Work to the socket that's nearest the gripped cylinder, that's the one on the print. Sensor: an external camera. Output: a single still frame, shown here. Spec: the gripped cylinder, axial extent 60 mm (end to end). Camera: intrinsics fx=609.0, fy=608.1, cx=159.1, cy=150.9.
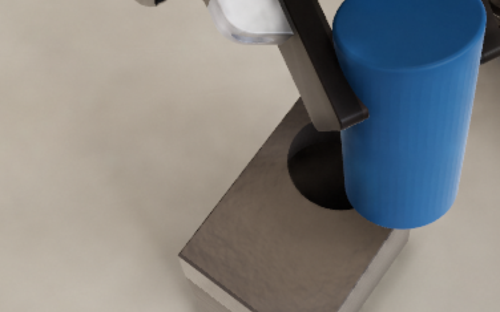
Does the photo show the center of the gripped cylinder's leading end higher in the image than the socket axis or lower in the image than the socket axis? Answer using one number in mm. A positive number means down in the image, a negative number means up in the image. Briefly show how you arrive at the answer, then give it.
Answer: Leading end at [399, 184], socket at [338, 161]
Gap along the axis ≈ 9.6 mm
Pushed straight in, it lands at [391, 195]
Its miss has a component of 35.7 px down in the image
Scale that way ≈ 3.24 px/mm
Offset = 35.7 / 3.24 = 11.0 mm
=> 11.0
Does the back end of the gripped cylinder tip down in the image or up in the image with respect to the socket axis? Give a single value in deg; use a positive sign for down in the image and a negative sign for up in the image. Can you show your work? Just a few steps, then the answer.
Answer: Leading end at [399, 184]
50 mm back along its center line: [404, 54]
If it were straight, that would be at [464, 105]
The difference has a component of 61.0 px up in the image
At about 4.37 px/mm, that's 61.0 / 4.37 = 14.0 mm
Its back end leans asin(14.0 / 50) = 16° that way, so its leading end points down in the image
=> -16
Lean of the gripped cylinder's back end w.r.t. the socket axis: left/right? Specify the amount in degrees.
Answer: Left, 10°
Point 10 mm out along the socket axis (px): [344, 148]
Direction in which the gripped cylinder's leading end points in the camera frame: [0.28, 0.60, 0.75]
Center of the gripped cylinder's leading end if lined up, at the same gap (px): [344, 149]
